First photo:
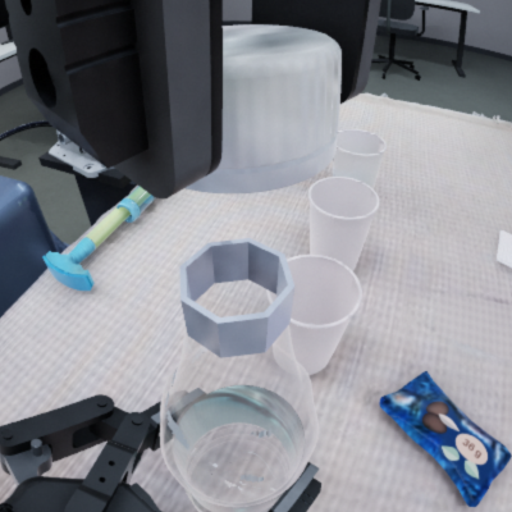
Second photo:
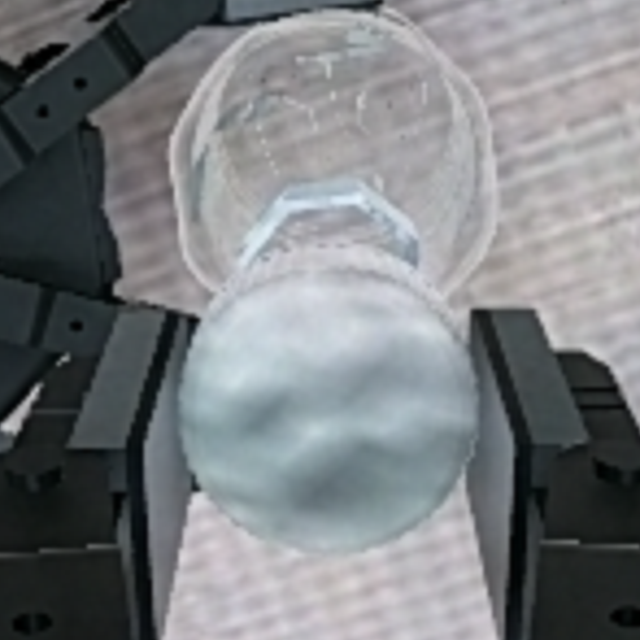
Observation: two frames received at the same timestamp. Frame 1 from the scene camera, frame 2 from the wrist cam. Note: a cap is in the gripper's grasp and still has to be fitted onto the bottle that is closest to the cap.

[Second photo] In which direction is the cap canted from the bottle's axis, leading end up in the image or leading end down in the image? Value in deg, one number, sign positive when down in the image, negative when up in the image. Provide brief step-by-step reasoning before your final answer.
Leading end at (328, 375)
10 mm back along its center line: (328, 399)
If it were straight, that would be at (327, 401)
The difference has a component of 1.8 px up in the image
At about 8.93 px/mm, that's 1.8 / 8.93 = 0.2 mm
Its tail end leans asin(0.2 / 10) = 1° that way, so its leading end points down in the image
So: 1
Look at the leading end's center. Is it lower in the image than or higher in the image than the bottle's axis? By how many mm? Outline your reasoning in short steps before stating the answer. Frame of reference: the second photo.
Leading end at (328, 375), bottle at (331, 285)
Gap along the axis ≈ 33.2 mm
Pushed straight on, it lands at (331, 305)
Its miss has a component of 19.9 px down in the image
Scale that way ≈ 7.21 px/mm
Offset = 19.9 / 7.21 = 2.8 mm
So: Lower, 2.8 mm
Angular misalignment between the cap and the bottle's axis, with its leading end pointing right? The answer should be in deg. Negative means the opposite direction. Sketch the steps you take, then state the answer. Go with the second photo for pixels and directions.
Leading end at (328, 375)
10 mm back along its center line: (328, 399)
If it were straight, that would be at (327, 401)
The difference has a component of 1.3 px right
At about 9.36 px/mm, that's 1.3 / 9.36 = 0.1 mm
Its tail end leans asin(0.1 / 10) = 1° that way, so its leading end points left
So: -1
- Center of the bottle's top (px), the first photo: (235, 276)
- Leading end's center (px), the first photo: (238, 141)
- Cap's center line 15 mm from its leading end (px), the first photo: (232, 50)
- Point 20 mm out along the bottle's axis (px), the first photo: (231, 201)
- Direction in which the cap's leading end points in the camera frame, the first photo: [0.12, 0.81, 0.58]
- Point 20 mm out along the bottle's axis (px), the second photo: (329, 322)
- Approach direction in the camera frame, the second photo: [0.05, -0.27, 0.96]
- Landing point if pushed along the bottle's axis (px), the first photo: (244, 282)
